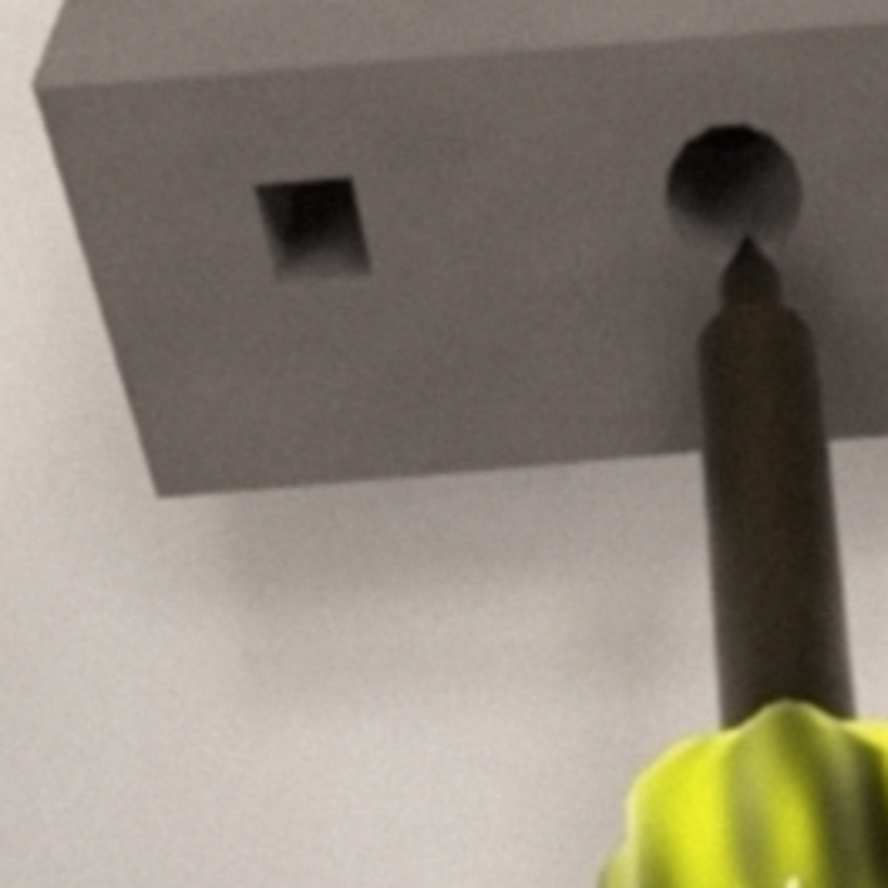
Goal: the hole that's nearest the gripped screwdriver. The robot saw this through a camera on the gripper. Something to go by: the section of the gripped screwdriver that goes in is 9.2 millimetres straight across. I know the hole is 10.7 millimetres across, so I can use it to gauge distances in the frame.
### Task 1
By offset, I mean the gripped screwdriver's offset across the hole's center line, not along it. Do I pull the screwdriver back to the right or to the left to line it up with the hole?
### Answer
left
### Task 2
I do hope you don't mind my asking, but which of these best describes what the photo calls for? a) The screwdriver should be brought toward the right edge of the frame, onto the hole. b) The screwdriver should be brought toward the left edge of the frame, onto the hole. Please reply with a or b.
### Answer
b
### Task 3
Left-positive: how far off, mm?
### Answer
-0.6 mm
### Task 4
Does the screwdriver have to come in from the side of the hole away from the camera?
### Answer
Yes
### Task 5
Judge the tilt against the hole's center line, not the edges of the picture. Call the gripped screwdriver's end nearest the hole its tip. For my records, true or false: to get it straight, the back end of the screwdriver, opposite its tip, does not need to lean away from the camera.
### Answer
True
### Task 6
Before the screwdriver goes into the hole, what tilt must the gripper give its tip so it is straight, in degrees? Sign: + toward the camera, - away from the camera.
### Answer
-10°
